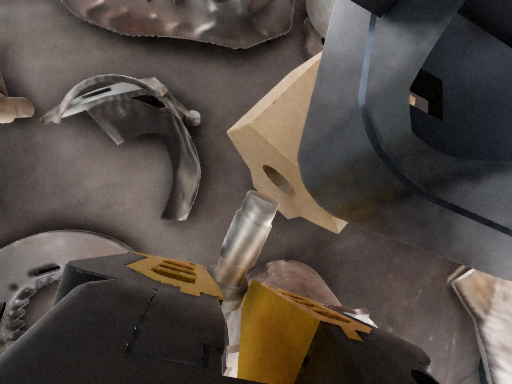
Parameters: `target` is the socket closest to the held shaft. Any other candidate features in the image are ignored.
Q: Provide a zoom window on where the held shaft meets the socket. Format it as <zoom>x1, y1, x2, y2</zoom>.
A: <zoom>120, 100, 350, 330</zoom>
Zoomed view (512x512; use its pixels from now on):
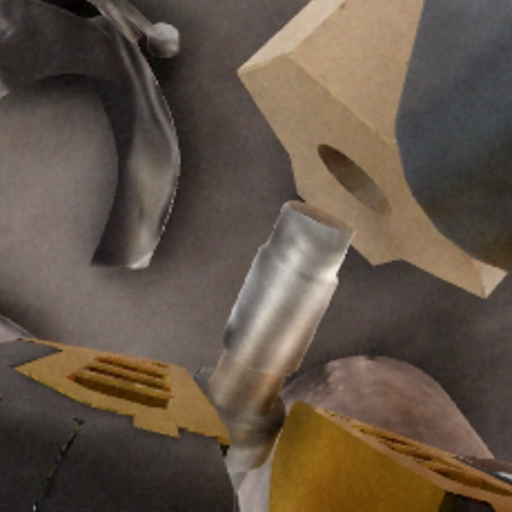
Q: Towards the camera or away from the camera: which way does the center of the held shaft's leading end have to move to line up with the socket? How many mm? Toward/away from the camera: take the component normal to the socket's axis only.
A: Away, 2 mm
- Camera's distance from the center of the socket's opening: 9.7 cm
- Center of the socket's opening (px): (353, 180)
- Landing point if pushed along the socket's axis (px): (355, 179)
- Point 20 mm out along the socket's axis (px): (279, 256)
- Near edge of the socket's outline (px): (363, 170)
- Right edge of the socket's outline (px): (390, 216)
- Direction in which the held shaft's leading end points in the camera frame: [0.40, -0.90, -0.16]
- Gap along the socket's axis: 9 mm
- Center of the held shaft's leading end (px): (321, 214)
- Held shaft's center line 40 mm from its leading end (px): (239, 398)
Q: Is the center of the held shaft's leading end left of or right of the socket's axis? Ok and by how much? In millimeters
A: 0 mm
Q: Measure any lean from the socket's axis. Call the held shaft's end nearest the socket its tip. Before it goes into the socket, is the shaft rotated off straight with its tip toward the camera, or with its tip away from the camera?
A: It's rotated with its tip toward the camera.
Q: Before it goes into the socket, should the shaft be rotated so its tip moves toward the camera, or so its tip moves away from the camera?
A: It should be rotated so its tip moves away from the camera.
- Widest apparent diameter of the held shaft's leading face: 77 px
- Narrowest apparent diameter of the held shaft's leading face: 13 px
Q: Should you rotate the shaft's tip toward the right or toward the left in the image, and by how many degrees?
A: Toward the right, 20°
